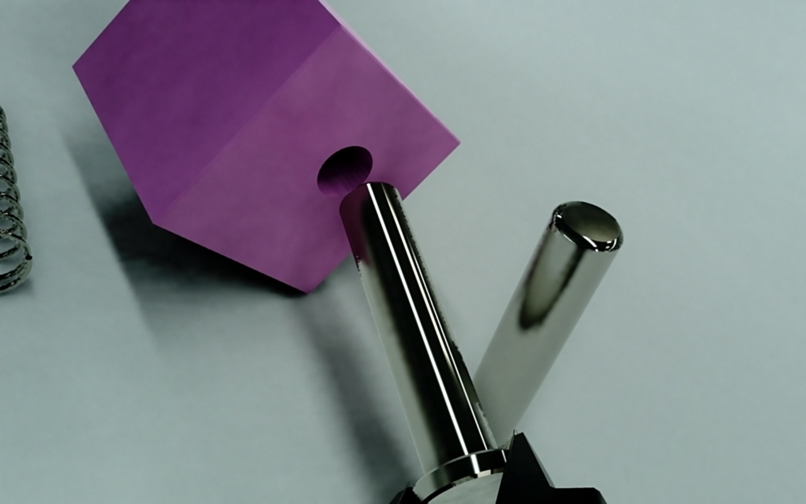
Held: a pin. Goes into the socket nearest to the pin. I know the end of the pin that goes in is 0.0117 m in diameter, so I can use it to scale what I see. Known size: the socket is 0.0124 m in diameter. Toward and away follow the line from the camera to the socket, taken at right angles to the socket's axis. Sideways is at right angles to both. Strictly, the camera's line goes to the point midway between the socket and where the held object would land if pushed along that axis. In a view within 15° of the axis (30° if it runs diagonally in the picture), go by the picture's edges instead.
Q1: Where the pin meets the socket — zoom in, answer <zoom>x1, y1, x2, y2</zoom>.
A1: <zoom>230, 90, 540, 400</zoom>
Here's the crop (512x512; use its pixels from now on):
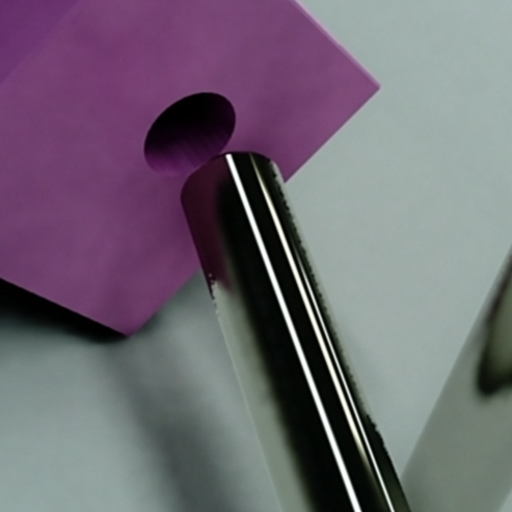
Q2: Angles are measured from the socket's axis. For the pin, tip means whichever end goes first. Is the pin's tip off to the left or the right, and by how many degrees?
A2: The right, 14°
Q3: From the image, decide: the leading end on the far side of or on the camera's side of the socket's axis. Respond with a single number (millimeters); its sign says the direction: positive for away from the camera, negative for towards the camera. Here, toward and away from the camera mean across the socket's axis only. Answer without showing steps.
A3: -2
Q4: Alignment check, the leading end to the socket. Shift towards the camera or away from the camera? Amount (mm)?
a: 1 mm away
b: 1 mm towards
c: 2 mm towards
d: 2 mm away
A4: d
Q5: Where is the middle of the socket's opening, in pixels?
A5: [190, 135]
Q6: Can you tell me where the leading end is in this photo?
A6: [228, 181]
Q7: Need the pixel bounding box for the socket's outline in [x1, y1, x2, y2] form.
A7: [143, 92, 235, 175]
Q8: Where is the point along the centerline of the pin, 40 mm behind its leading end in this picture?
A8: [337, 489]
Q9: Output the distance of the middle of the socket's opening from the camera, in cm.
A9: 15.5 cm
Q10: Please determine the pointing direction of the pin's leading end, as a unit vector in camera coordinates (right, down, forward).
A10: [-0.29, -0.78, 0.56]
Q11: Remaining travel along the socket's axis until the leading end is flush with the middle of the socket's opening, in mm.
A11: 11 mm
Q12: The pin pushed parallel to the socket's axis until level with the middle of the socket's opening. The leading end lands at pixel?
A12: [183, 123]
